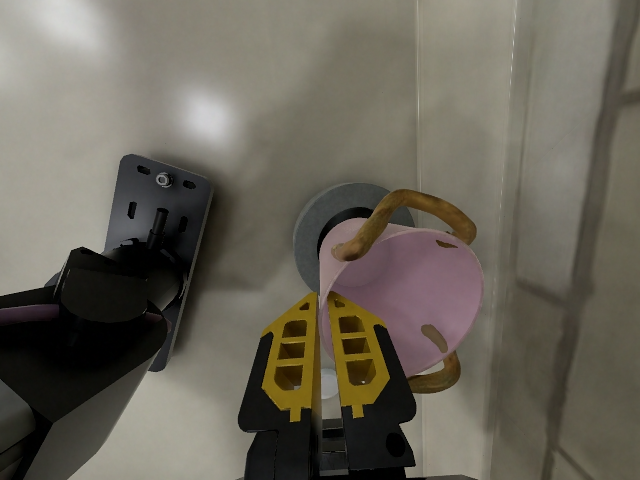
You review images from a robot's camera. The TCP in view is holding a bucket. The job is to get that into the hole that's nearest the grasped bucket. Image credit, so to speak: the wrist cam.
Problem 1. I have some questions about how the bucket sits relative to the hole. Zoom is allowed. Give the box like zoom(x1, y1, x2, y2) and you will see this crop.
zoom(290, 160, 460, 330)
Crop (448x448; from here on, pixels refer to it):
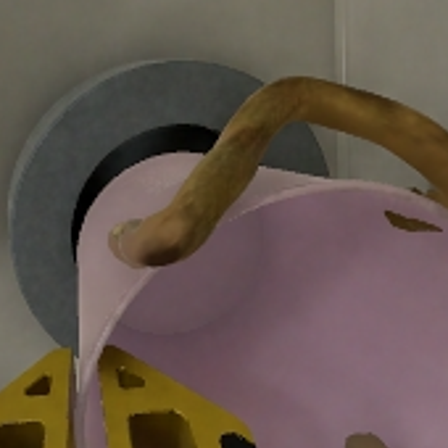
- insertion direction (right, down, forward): [-0.14, -0.24, 0.96]
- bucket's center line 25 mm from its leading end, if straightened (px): (196, 271)
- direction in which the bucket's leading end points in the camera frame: [-0.17, -0.32, 0.93]
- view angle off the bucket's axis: 28.8 deg

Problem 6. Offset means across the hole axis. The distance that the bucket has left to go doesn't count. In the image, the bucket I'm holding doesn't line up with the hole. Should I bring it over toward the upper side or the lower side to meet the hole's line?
upper
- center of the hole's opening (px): (177, 231)
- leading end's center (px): (173, 248)
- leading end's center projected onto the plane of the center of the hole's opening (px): (169, 243)

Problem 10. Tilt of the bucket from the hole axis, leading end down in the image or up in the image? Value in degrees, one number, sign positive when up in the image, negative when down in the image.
+4.7

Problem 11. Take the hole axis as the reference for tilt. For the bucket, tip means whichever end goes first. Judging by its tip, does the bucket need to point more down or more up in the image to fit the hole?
down
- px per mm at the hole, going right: 2.7
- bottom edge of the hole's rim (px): (173, 330)
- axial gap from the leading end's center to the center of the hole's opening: 6 mm
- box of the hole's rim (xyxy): [71, 124, 278, 330]
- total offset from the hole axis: 5 mm
